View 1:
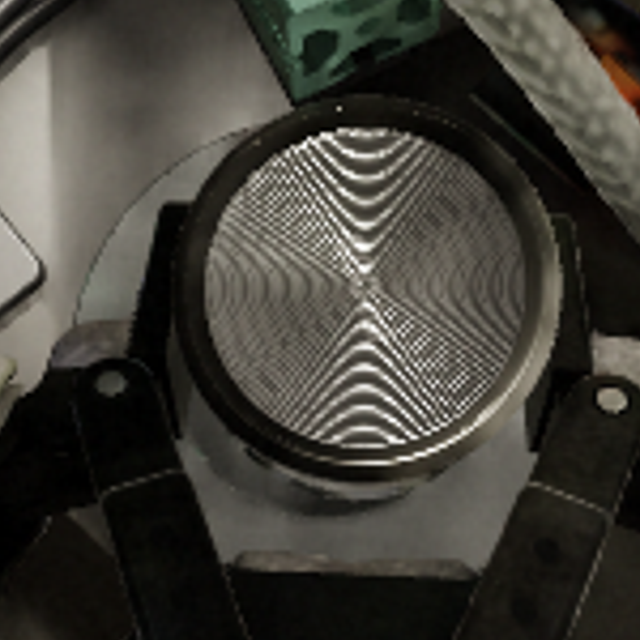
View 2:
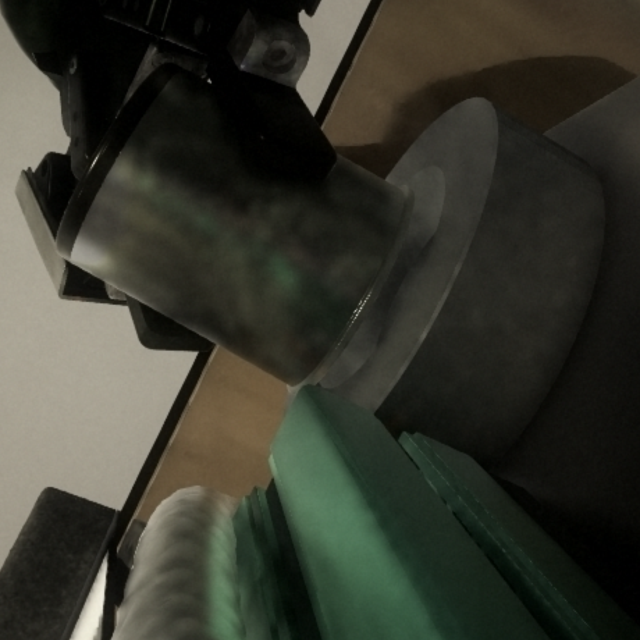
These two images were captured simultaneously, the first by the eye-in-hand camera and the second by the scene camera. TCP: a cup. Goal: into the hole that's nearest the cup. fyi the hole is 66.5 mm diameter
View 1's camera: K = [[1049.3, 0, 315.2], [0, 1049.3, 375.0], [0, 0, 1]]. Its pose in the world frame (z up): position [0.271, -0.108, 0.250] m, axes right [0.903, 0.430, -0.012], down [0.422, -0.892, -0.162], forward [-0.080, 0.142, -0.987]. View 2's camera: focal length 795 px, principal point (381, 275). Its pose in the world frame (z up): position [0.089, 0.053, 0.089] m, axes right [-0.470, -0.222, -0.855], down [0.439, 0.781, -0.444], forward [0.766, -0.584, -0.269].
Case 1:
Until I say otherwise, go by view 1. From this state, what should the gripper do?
Swing the cup's tail end 4 deg toward the top of the picture, pivoting on its leading end. Shift the cup 7 mm left and 2 mm toward the bottom of the picture. Then guide it straight in.
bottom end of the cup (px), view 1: (355, 345)
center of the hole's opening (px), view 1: (324, 358)
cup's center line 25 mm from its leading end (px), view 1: (357, 329)
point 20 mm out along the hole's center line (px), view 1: (323, 339)
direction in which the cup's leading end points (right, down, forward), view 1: [0.02, 0.09, 1.00]
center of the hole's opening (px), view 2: (376, 274)
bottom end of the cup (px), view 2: (352, 290)
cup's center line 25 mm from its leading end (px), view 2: (271, 244)
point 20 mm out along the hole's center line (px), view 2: (311, 241)
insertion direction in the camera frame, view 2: [0.85, 0.44, 0.27]
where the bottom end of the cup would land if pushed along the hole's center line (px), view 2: (364, 296)
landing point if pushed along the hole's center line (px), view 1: (355, 348)
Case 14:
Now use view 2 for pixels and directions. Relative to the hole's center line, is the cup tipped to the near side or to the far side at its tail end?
far side
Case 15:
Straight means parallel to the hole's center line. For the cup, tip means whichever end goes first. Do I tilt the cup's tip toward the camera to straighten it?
No.
